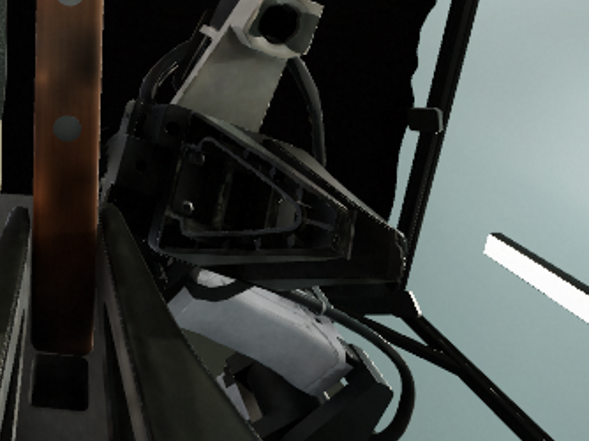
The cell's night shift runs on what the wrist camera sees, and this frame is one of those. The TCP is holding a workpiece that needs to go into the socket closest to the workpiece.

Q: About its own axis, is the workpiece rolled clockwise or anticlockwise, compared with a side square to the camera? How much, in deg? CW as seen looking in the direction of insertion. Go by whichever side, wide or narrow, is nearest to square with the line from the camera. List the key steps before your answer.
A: Across its leading end, its midline runs from (34, 333) to (90, 340)
Square to the camera, that would run from (34, 335) to (90, 339)
So it's rolled about 3° clockwise
Answer: 3° clockwise
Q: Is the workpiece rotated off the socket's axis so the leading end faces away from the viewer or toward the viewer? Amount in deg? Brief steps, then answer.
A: If it were straight, the workpiece would be seen about 28° from end-on
It's seen about 39° from end-on
Its tail end leans 39 - 28 = 11° away from the viewer, so its leading end points toward the viewer
Answer: 11° toward
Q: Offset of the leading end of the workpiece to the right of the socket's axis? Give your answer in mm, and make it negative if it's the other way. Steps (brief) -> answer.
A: Leading end at (62, 337), socket at (59, 380)
Gap along the axis ≈ 18.9 mm
Pushed straight in, it lands at (60, 377)
Its miss has a component of 0.5 px to the right
Scale that way ≈ 3.76 px/mm
Offset = 0.5 / 3.76 = 0.1 mm
Answer: +0.1
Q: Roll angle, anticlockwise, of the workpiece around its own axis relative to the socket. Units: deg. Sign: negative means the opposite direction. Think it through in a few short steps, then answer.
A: Across its leading end, its midline runs from (34, 333) to (90, 340)
Matched to the socket, that would run from (34, 335) to (90, 339)
So it's rolled about 3° clockwise
Answer: -3
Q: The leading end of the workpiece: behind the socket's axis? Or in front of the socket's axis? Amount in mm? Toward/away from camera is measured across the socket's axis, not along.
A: 0.7 mm behind
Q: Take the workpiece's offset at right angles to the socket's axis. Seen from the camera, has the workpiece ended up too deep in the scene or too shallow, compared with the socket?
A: Too deep
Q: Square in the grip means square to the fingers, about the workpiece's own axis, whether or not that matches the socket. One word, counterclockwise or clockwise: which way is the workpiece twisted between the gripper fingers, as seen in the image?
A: clockwise
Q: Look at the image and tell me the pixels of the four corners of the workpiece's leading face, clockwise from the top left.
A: (37, 315), (91, 321), (90, 361), (31, 354)
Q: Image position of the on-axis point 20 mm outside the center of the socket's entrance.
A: (62, 337)
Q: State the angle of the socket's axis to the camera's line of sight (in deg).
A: 24
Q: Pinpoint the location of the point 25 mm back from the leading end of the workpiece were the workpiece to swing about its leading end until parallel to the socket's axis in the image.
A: (66, 272)
